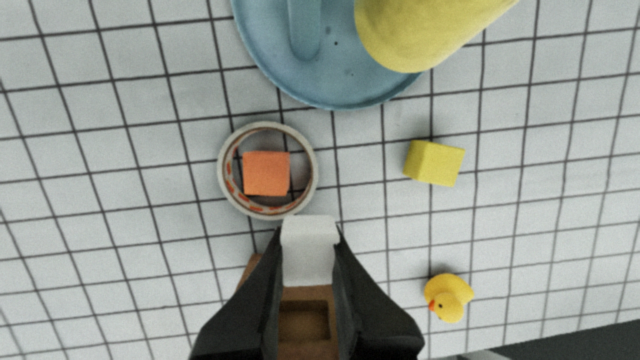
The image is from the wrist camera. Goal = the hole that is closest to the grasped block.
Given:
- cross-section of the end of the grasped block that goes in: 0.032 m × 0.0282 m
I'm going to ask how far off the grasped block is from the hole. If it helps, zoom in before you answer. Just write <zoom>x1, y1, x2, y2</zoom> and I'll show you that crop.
<zoom>200, 160, 400, 360</zoom>
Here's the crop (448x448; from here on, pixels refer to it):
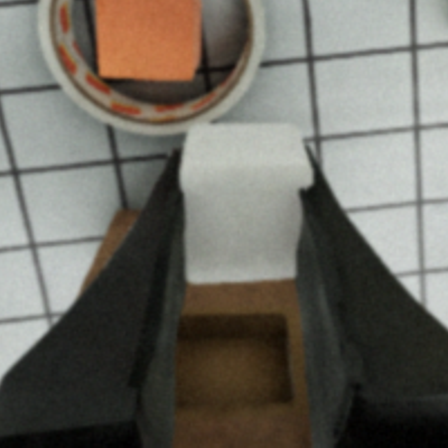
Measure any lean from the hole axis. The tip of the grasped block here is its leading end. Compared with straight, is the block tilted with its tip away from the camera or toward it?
It's tilted with its tip away from the camera.
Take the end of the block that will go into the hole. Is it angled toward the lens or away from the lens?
Away from the lens
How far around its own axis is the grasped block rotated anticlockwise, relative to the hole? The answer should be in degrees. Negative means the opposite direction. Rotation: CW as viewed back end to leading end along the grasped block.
1
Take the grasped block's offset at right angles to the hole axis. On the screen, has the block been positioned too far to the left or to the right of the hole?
It has been positioned too far to the right.
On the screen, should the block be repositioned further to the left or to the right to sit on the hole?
It should be repositioned further to the left.
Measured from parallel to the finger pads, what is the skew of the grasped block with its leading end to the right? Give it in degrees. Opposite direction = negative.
0
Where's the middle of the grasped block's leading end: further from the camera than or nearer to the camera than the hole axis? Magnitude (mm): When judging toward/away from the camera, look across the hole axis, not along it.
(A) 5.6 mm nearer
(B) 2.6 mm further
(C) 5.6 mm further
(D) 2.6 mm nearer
A
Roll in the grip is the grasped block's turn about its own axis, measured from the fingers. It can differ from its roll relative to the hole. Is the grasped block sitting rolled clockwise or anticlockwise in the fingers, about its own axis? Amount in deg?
anticlockwise, 1 degree
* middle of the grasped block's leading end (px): [245, 248]
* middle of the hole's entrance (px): [230, 354]
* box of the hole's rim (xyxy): [160, 312, 297, 409]
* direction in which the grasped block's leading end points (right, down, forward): [-0.01, 0.96, 0.28]
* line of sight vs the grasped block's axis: 51 degrees
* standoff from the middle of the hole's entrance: 41.2 mm
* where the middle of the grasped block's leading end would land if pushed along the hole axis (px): [245, 370]
